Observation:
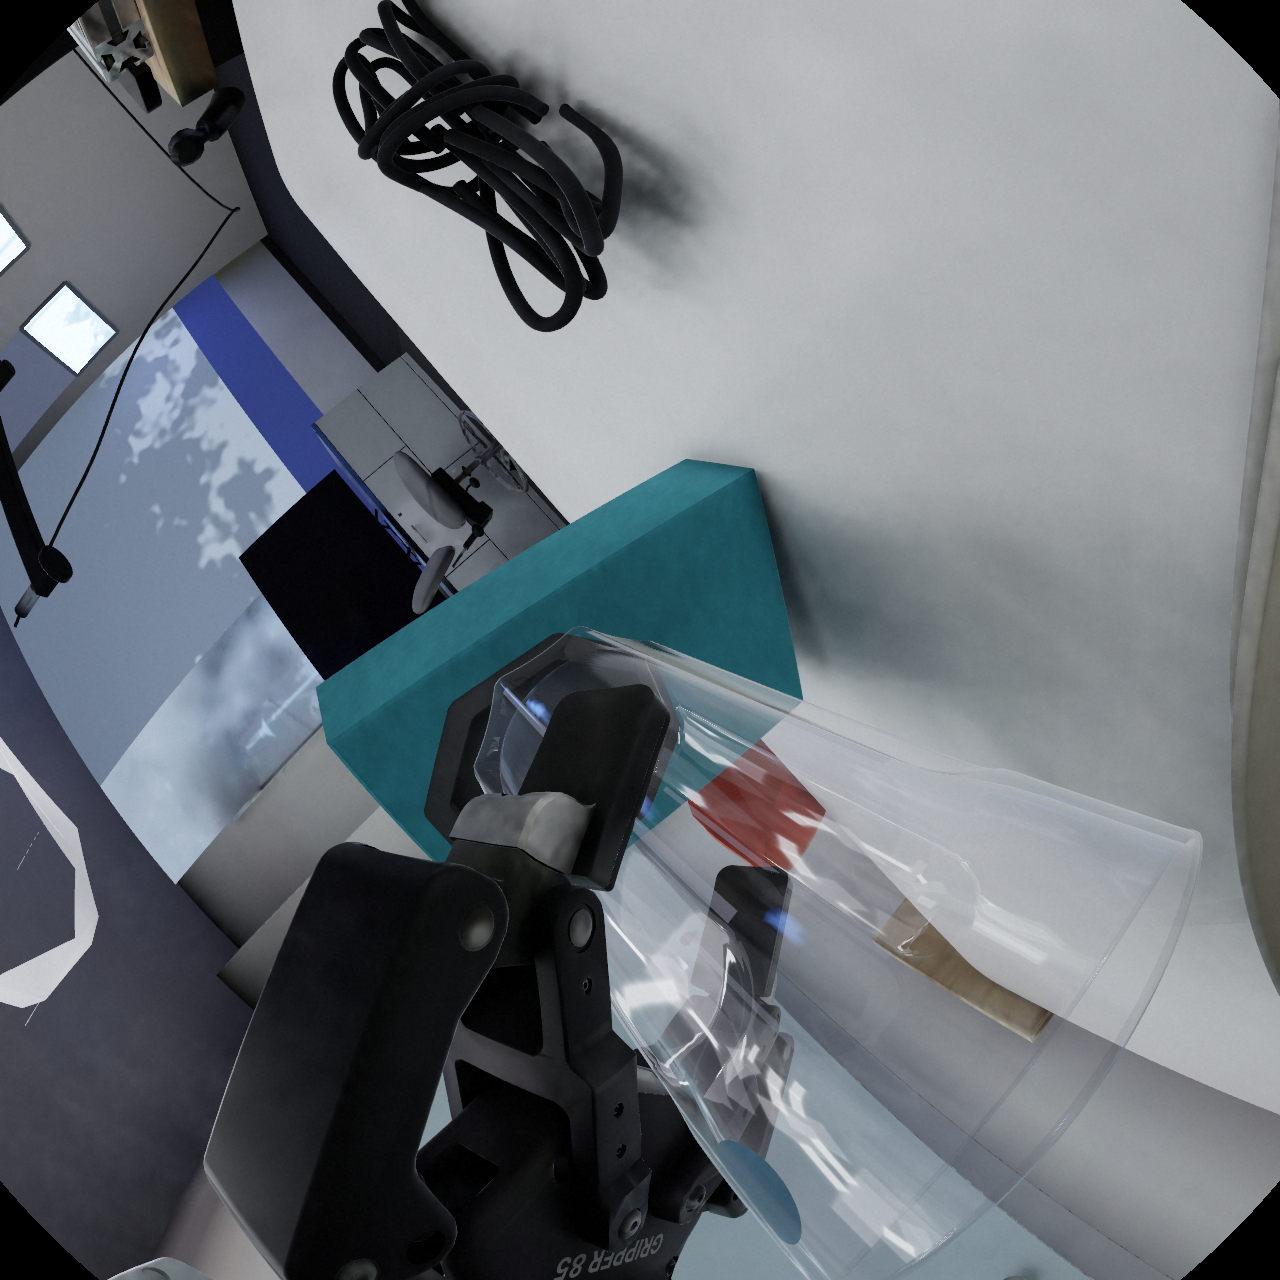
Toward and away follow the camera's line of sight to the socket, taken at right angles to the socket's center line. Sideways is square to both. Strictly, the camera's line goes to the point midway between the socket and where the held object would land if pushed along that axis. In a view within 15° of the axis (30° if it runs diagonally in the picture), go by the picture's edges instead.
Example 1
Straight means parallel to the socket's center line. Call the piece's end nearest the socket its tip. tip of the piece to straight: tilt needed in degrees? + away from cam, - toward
-2°
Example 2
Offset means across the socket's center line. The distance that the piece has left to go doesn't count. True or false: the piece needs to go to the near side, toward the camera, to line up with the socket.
False
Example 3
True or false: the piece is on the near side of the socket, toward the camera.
True
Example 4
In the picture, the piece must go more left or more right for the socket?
More left
